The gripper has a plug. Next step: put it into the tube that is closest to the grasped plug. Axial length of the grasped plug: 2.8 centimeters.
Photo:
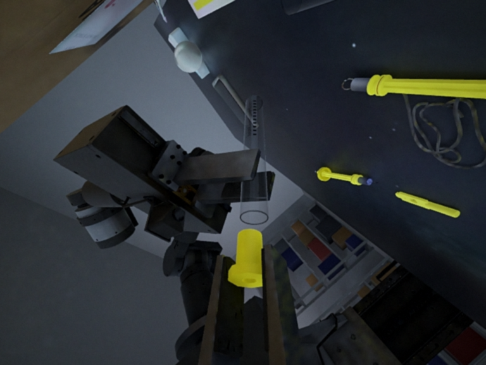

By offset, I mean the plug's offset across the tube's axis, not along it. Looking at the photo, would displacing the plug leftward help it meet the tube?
No
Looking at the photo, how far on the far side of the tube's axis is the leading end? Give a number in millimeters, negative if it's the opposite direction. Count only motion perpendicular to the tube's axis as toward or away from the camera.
8.7
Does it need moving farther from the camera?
No.
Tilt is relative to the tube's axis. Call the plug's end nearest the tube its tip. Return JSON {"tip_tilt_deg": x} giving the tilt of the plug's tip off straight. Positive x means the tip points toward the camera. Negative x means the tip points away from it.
{"tip_tilt_deg": -6}
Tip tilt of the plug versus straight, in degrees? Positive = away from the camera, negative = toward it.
+6°
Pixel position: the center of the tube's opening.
(254, 218)
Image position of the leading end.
(249, 235)
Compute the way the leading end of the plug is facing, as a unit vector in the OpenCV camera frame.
[0.03, -0.71, 0.70]
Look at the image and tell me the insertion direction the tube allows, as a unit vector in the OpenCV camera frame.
[0.04, -0.78, 0.63]
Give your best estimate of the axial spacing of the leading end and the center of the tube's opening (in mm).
7.6 mm
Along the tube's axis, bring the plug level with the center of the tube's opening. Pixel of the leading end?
(249, 224)
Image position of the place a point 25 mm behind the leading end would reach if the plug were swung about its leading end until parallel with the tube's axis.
(249, 275)
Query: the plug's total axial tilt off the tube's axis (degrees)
6°
